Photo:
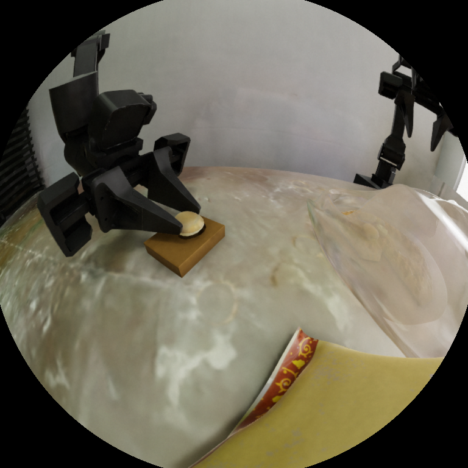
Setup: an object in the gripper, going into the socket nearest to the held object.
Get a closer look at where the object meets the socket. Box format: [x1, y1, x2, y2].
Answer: [140, 180, 240, 280]
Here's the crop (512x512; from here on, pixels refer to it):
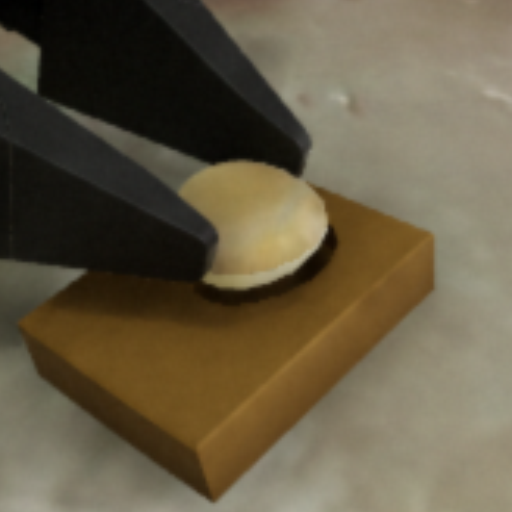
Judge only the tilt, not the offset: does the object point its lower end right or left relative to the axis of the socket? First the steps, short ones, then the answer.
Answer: Lower end at (245, 240)
10 mm back along its center line: (245, 195)
If it were straight, that would be at (238, 193)
The difference has a component of 6.7 px right
At about 5.9 px/mm, that's 6.7 / 5.9 = 1.1 mm
Its rear end leans asin(1.1 / 10) = 6° that way, so its lower end points left
Answer: left
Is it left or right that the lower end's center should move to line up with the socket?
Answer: right
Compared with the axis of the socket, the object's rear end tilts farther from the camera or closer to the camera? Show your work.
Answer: Lower end at (245, 240)
10 mm back along its center line: (245, 195)
If it were straight, that would be at (238, 193)
The difference has a component of 2.7 px closer to the camera
At about 3.29 px/mm, that's 2.7 / 3.29 = 0.8 mm
Its rear end leans asin(0.8 / 10) = 5° that way, so its lower end points farther from the camera
Answer: closer
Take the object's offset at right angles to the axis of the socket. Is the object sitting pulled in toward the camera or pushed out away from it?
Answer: Pulled in toward the camera, 6.1 mm.
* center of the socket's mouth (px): (253, 248)
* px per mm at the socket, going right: 5.3
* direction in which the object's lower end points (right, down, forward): [-0.17, 0.72, 0.67]
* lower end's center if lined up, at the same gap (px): (248, 219)
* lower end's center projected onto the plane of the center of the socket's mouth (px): (250, 269)
